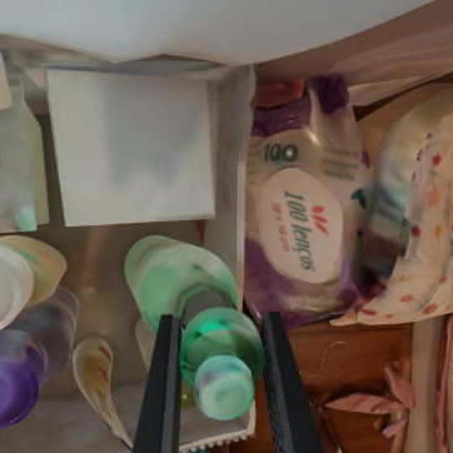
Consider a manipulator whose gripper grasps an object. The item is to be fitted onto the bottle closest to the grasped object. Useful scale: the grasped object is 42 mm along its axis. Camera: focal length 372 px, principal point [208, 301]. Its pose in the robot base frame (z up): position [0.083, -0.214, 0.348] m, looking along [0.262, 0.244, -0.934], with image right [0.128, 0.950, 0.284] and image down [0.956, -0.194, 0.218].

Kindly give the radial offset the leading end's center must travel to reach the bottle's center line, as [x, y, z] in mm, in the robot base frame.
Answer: [-8.6, 0.5, 0.0]
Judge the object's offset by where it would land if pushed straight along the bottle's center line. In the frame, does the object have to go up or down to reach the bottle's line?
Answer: It has to go up in the frame.
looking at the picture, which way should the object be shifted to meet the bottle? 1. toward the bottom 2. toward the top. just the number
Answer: 2
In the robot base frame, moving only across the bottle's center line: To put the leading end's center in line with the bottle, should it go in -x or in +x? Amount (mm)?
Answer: -x, 9 mm
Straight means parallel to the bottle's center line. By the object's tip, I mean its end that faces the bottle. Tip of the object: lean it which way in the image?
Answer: Left
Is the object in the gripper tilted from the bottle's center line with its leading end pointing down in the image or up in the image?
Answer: Up
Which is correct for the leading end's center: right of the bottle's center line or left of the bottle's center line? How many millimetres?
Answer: Right, 1 mm
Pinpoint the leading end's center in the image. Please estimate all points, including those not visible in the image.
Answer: [220, 344]
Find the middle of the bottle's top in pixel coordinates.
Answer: [210, 316]
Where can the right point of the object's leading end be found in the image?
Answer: [260, 345]
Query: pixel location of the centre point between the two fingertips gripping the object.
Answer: [220, 333]
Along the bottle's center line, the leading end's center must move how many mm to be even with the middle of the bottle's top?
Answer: 14 mm
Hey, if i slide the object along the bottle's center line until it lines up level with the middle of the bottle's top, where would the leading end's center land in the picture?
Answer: [211, 334]
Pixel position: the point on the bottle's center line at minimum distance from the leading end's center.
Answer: [219, 325]
